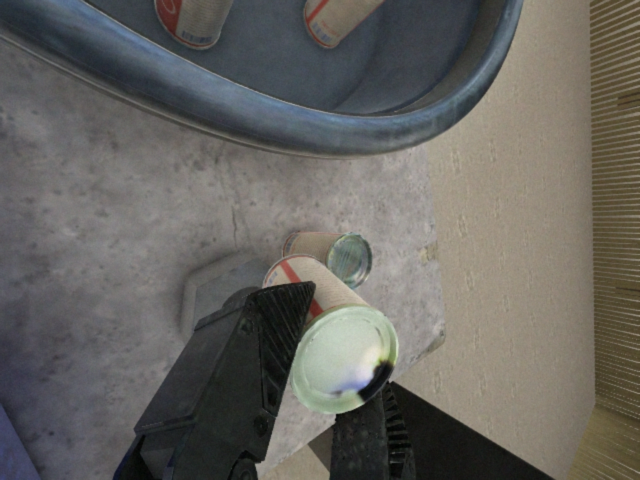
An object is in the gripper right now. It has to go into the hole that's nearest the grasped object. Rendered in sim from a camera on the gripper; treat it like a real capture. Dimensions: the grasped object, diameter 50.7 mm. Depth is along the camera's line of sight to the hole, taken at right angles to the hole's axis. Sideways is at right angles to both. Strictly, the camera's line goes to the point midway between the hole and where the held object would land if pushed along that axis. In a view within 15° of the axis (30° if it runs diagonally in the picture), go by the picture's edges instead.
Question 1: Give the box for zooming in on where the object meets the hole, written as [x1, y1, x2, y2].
[90, 80, 400, 390]
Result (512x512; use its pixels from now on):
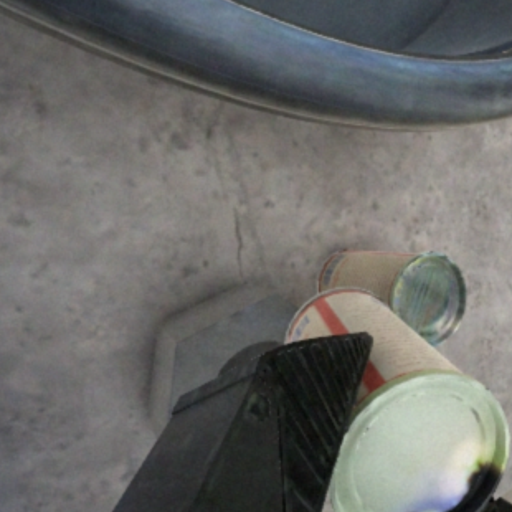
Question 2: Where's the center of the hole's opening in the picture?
[265, 393]
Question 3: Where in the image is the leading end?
[342, 342]
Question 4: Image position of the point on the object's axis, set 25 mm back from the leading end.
[358, 365]
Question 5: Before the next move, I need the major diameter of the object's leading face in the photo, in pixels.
117 px
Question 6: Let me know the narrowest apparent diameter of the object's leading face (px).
104 px
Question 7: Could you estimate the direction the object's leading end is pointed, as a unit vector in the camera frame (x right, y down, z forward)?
[-0.32, -0.20, 0.93]
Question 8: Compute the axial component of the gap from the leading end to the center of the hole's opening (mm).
44.0 mm
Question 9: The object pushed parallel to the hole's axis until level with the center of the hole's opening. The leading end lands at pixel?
[301, 326]
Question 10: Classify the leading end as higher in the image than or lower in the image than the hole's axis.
Higher
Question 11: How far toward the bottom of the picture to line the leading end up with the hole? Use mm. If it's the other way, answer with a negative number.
37.5
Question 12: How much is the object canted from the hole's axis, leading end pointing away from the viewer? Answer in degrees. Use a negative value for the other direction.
7
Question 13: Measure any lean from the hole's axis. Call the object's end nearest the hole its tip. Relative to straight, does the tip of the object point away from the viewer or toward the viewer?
away
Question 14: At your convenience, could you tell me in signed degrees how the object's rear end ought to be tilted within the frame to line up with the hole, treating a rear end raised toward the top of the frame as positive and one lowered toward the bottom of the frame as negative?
+16°
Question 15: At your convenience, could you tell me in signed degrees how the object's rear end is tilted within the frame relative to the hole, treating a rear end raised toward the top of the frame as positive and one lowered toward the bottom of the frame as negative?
-16°
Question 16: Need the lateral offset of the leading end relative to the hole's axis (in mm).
37.6 mm
